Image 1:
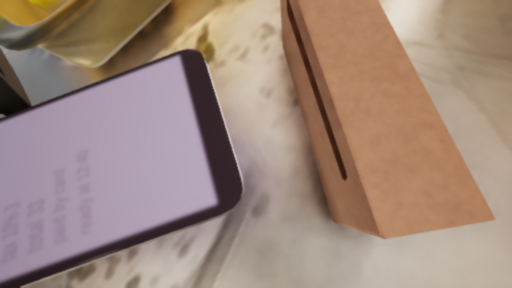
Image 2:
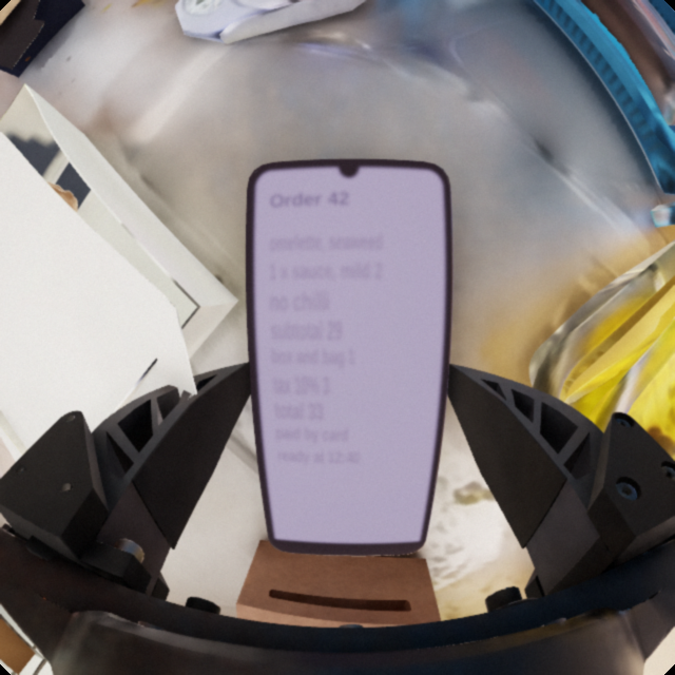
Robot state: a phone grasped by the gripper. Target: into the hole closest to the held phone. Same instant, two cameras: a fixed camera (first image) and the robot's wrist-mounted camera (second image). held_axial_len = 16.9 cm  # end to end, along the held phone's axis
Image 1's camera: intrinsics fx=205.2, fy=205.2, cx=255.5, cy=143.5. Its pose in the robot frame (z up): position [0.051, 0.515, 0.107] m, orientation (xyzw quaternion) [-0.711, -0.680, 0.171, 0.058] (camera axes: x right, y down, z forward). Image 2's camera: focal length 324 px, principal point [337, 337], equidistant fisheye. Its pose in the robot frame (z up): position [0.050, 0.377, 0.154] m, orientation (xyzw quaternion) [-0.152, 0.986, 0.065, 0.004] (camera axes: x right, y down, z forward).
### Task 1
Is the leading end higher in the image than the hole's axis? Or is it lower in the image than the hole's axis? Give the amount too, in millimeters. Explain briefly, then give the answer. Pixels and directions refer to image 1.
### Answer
Leading end at [222, 114], hole at [310, 77]
Gap along the axis ≈ 35.8 mm
Pushed straight in, it lands at [311, 92]
Its miss has a component of 14.3 px toward the bottom of the picture
Scale that way ≈ 2.74 px/mm
Offset = 14.3 / 2.74 = 5.2 mm
Final answer: lower, 5.2 mm

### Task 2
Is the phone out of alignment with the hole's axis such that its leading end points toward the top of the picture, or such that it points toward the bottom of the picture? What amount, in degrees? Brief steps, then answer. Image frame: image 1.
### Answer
Leading end at [222, 114]
50 mm back along its center line: [107, 156]
If it were straight, that would be at [109, 142]
The difference has a component of 13.0 px toward the bottom of the picture
At about 2.46 px/mm, that's 13.0 / 2.46 = 5.3 mm
Its tail end leans asin(5.3 / 50) = 6° that way, so its leading end points toward the top of the picture
Final answer: up, 6°

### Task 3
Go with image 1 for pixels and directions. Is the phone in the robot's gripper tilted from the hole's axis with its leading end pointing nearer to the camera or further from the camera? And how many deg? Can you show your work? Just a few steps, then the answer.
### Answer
If it were straight, the phone would be seen about 102° from end-on
It's seen about 97° from end-on
Its tail end leans 102 - 97 = 5° nearer to the camera, so its leading end points further from the camera
Final answer: further, 5°

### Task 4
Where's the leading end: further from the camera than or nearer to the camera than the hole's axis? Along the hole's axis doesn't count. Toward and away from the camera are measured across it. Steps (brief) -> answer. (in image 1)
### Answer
Image 1: leading end at [222, 114], hole at [310, 77]
Image 2: leading end at [346, 552], hole at [340, 602]
Let g be the gap along the axis, d the offset away from image 1's camera, and s the offset downward in image 1
s ≈ 5.2 mm
In image 1 it looks 35.6 mm out along the axis: 0.98 g + 0.22 d - 0.01 s = 35.6
In image 2 it looks 25.3 mm out along the axis: 0.6 g + 0.75 d + 0.3 s = 25.3
Solving: g = 35.7 mm, d = 3.1 mm
Final answer: further
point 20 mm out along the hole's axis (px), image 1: [257, 91]
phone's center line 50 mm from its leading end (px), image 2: [347, 469]
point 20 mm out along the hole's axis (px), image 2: [346, 580]
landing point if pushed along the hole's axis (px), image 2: [336, 594]
